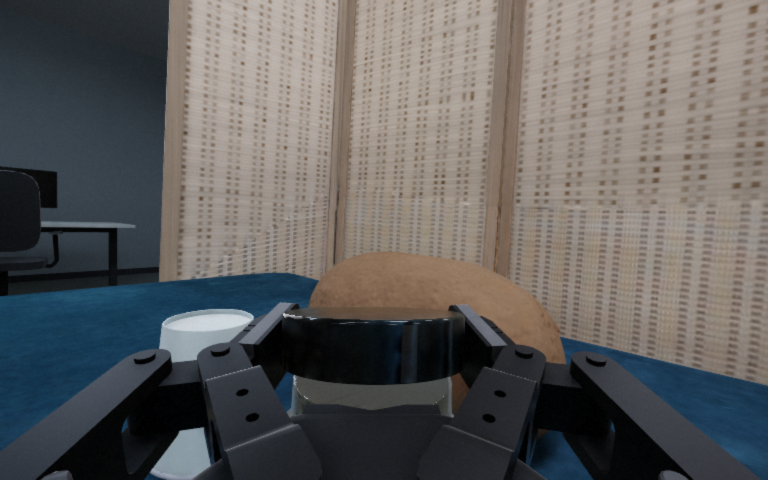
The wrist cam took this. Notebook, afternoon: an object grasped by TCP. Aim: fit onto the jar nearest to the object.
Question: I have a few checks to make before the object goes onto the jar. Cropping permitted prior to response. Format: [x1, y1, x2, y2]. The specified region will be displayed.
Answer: [260, 180, 560, 480]
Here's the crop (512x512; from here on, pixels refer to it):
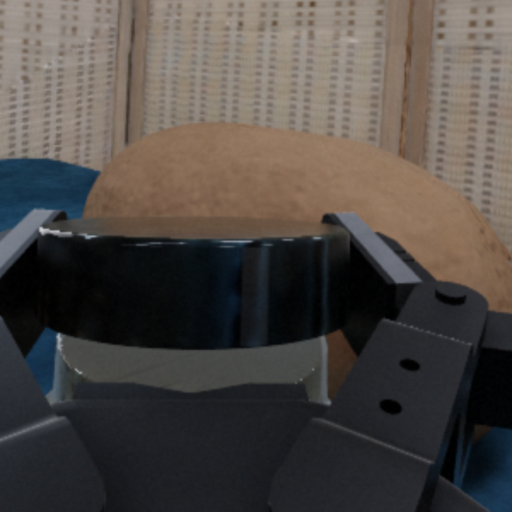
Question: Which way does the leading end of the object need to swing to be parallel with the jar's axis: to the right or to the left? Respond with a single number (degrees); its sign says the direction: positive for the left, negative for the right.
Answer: 1
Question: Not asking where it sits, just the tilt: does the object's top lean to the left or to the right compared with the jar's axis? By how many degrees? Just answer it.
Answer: left, 1°
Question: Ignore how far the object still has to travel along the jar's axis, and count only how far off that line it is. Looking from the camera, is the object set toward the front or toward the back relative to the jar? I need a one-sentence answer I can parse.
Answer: It is set toward the front.
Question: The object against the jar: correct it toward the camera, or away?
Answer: away
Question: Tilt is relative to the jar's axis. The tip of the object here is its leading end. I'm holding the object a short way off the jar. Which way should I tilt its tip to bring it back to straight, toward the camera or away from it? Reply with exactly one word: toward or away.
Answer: away
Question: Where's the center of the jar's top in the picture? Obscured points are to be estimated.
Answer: (193, 329)
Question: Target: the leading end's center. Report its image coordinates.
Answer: (193, 308)
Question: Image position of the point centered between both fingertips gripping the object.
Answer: (194, 246)
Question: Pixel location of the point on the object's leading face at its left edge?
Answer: (39, 306)
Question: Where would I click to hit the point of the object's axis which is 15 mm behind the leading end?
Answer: (194, 235)
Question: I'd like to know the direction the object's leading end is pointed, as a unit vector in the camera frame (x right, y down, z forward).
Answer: [-0.01, 0.99, -0.12]
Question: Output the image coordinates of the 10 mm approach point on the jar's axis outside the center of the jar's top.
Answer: (195, 284)
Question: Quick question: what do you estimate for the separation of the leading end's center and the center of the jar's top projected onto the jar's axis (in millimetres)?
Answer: 6.0 mm
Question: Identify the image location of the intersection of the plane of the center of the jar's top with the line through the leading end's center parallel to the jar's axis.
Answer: (192, 336)
